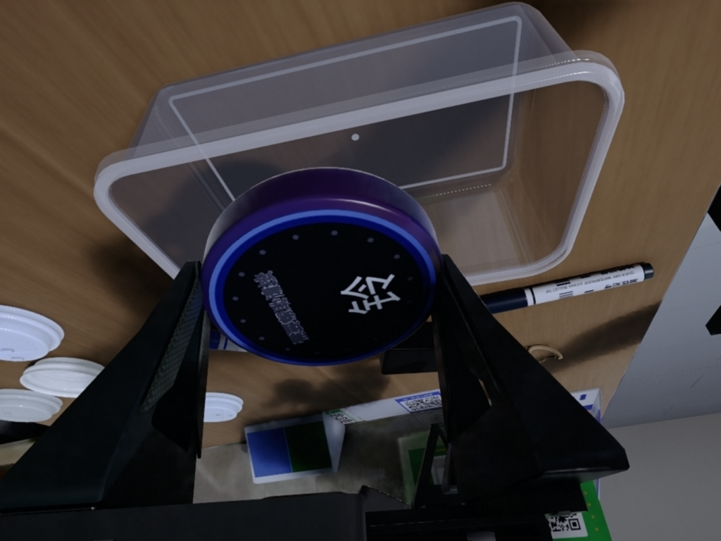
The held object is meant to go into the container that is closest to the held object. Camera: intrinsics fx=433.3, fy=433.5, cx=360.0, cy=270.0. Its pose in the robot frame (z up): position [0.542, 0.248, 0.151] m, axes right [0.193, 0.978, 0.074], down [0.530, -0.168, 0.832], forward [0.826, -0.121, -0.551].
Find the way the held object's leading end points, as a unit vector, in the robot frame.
[0.26, -0.07, -0.96]
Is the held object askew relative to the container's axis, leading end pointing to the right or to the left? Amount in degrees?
left, 1°
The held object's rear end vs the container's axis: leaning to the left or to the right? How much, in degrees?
right, 1°
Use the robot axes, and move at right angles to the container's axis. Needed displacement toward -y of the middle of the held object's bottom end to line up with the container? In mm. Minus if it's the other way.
-13
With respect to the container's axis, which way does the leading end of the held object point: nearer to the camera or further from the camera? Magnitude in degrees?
further, 15°
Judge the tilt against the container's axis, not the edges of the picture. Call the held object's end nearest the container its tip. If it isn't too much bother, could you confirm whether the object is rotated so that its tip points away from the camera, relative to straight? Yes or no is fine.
Yes
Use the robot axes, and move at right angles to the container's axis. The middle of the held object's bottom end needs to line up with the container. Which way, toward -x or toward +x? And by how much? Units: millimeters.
+x, 26 mm
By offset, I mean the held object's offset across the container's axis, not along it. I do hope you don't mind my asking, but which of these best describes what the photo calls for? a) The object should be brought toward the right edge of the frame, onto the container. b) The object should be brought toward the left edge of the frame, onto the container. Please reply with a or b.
a
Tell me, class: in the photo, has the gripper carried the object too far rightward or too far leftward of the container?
It has carried it too far leftward.
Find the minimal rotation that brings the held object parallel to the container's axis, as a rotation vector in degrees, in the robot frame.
[4, 15, 0]
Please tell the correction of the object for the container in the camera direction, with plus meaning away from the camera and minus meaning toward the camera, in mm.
+23 mm
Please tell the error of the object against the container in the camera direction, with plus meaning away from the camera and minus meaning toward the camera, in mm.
-23 mm
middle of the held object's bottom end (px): [323, 259]
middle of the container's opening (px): [365, 235]
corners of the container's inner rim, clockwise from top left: [79, 185], [630, 68], [559, 269], [225, 323]
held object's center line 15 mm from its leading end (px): [324, 287]
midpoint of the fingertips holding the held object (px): [323, 272]
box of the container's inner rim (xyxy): [79, 68, 630, 323]
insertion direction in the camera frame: [-0.07, -0.83, 0.55]
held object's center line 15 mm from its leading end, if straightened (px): [324, 294]
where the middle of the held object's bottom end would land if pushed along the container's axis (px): [321, 203]
